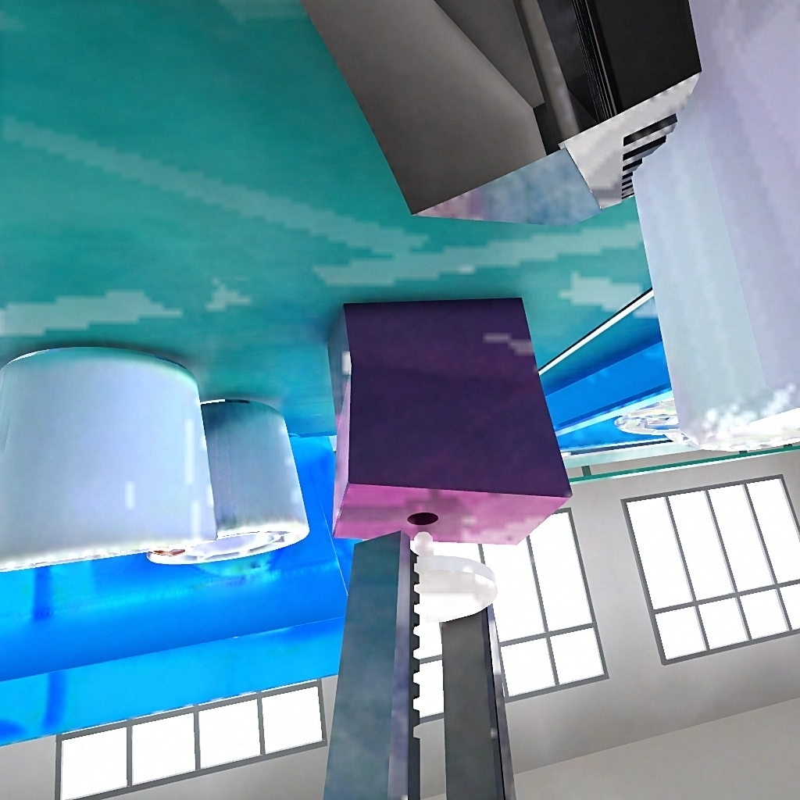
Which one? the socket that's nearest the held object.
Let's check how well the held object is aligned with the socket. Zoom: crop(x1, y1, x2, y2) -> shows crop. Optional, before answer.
crop(340, 480, 500, 640)
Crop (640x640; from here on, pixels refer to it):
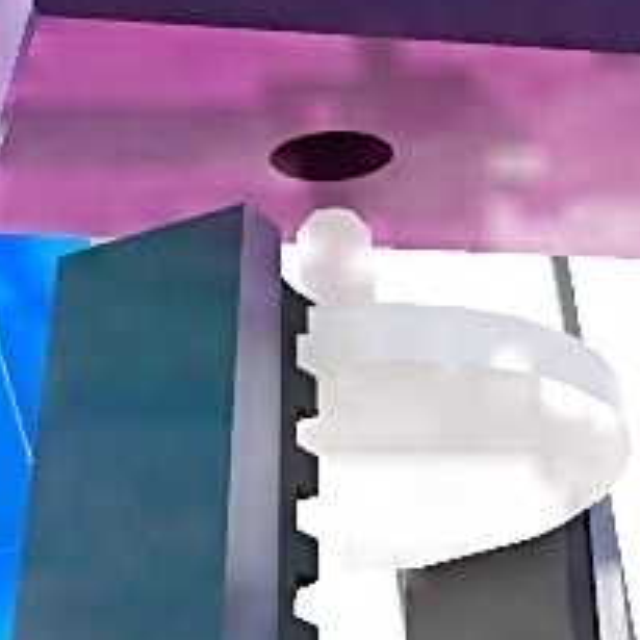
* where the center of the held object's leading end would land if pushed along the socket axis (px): (331, 205)
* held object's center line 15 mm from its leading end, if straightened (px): (350, 465)
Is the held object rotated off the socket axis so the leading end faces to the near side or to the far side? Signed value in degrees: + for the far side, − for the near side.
6
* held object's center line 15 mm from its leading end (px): (352, 457)
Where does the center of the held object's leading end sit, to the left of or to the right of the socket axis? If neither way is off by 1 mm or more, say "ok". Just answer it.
ok
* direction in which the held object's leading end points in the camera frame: [-0.04, -0.73, 0.68]
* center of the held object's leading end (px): (332, 219)
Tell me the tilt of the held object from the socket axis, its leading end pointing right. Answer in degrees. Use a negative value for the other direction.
0
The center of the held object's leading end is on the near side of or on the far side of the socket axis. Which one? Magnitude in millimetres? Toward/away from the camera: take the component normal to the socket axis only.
far side, 8 mm
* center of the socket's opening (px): (331, 156)
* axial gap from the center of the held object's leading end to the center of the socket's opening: 1 mm
